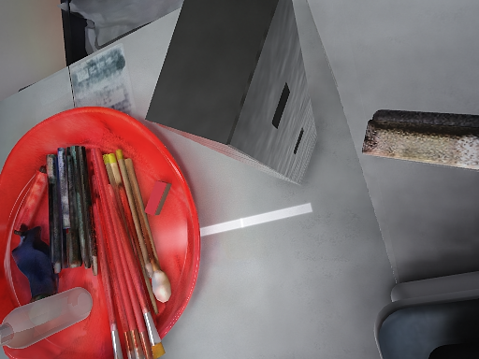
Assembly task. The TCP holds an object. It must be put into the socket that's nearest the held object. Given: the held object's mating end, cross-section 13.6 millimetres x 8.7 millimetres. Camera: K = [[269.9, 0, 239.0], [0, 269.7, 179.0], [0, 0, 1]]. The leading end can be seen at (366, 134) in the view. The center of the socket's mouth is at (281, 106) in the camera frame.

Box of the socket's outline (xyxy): [271, 80, 290, 130]
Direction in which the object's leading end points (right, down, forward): [-0.87, -0.19, 0.46]
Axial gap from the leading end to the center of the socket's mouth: 29 mm
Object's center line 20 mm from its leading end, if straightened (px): (438, 152)
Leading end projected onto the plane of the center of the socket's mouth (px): (280, 112)
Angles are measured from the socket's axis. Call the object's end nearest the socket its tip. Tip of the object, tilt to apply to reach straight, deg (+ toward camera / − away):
6.7°
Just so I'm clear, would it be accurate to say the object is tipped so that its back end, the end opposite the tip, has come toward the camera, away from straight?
Yes
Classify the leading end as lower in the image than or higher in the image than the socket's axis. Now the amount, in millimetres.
Lower, 2 mm
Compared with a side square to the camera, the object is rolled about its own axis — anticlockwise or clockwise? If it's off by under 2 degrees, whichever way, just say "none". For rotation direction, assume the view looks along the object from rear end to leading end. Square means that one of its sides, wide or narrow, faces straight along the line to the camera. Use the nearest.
Clockwise
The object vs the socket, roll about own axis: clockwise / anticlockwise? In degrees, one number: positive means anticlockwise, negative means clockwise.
1.8
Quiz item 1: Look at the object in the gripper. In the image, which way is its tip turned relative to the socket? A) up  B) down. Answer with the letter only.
B
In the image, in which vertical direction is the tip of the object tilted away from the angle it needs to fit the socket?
Down
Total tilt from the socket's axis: 11.1 degrees
